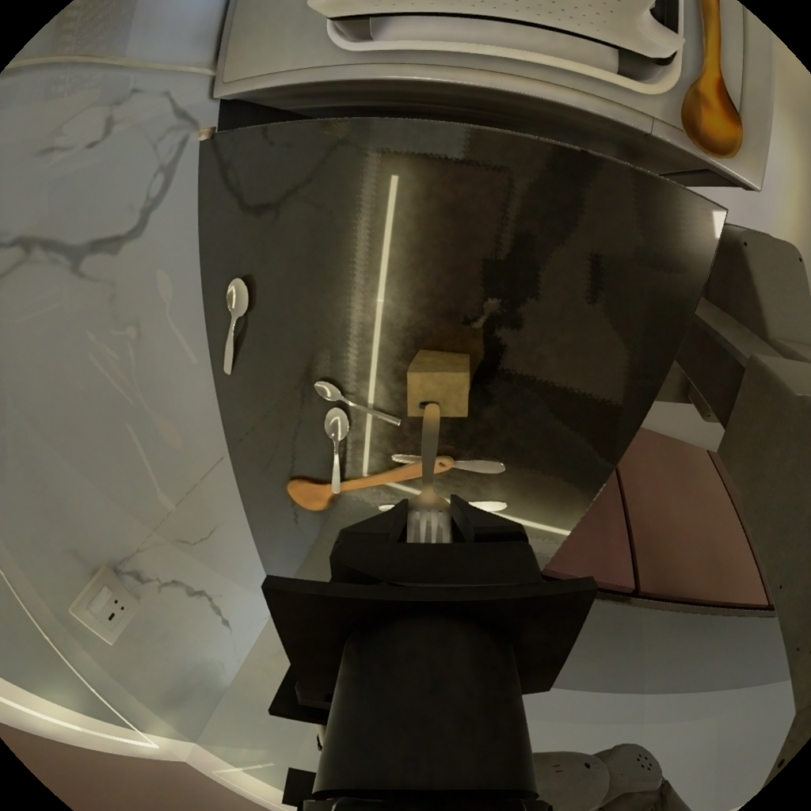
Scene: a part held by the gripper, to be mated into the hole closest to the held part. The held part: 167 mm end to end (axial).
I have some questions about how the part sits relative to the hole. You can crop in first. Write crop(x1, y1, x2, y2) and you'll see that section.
crop(400, 360, 500, 460)
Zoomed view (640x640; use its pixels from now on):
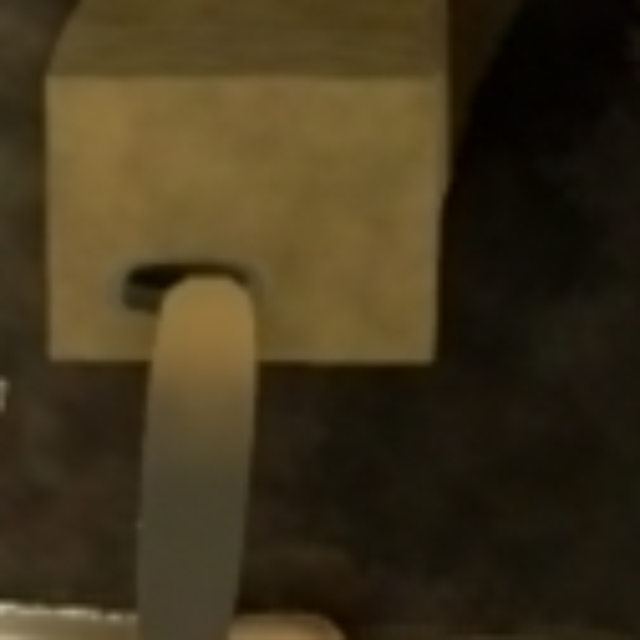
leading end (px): (208, 280)
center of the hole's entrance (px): (186, 289)
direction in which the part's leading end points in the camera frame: [0.08, -0.50, 0.86]
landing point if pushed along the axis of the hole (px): (209, 268)
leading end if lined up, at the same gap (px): (185, 301)

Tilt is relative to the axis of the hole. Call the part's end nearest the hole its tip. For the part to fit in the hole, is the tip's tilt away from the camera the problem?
No

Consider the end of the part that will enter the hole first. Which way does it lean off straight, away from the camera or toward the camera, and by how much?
Toward the camera, 13°

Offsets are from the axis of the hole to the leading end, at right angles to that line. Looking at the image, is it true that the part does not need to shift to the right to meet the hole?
Yes

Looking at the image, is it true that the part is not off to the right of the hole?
No

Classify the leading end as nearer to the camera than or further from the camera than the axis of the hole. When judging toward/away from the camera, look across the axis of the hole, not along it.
nearer
